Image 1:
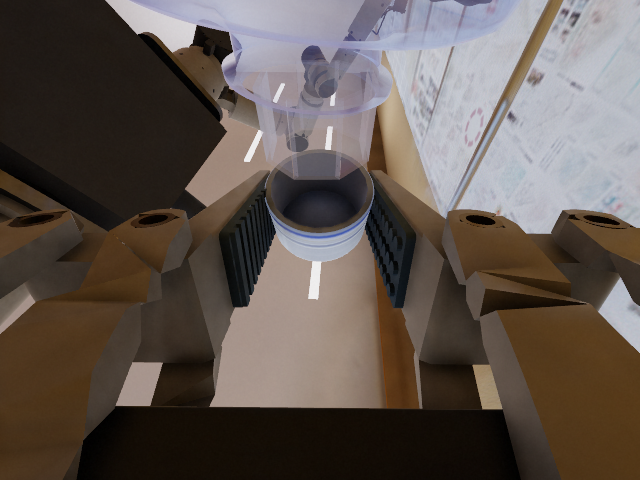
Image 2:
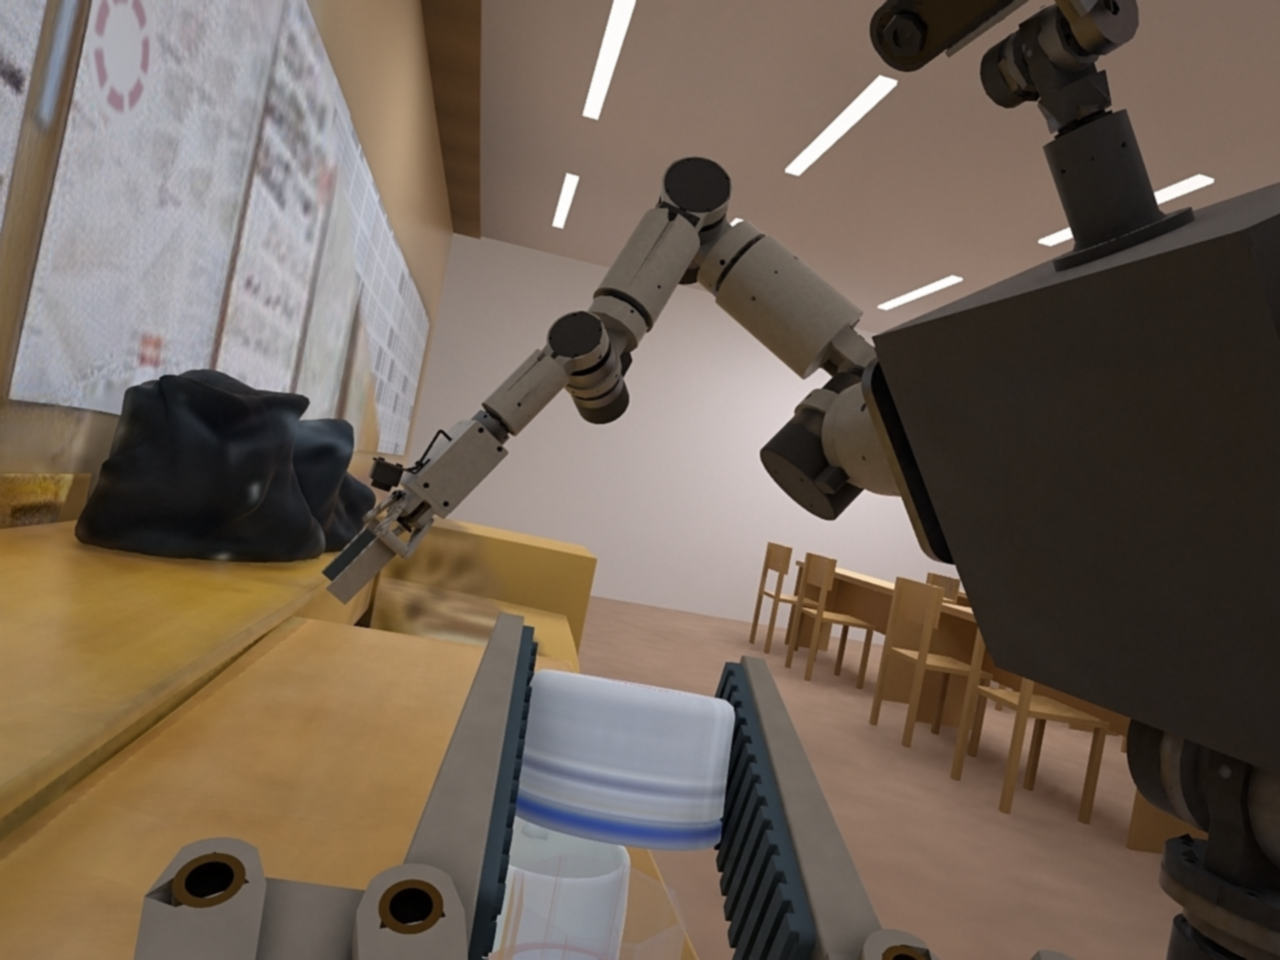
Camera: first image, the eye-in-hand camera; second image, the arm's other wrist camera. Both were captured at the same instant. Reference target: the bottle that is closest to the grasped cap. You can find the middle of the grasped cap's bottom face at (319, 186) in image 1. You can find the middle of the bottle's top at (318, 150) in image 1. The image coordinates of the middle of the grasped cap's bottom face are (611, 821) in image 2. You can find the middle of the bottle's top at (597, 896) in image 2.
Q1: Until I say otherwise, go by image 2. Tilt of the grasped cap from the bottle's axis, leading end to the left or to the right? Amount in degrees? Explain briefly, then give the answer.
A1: Leading end at (611, 821)
20 mm back along its center line: (633, 690)
If it were straight, that would be at (636, 694)
The difference has a component of 4.1 px to the left
At about 6.32 px/mm, that's 4.1 / 6.32 = 0.6 mm
Its rear end leans asin(0.6 / 20) = 2° that way, so its leading end points to the right
So: 2° right

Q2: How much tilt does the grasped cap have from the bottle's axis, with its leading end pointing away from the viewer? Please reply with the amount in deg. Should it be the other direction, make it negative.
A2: -12
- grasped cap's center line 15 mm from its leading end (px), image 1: (319, 214)
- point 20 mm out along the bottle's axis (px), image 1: (319, 206)
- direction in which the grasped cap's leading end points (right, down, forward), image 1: [-0.01, -0.49, -0.87]
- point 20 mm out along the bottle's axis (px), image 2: (622, 769)
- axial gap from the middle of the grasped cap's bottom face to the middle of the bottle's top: 12.0 mm
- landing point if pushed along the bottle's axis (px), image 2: (597, 897)
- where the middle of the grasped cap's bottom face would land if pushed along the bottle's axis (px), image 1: (318, 151)

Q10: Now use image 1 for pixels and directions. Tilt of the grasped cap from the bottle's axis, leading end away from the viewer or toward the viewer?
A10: toward

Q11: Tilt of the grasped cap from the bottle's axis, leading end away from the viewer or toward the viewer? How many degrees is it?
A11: 12° toward
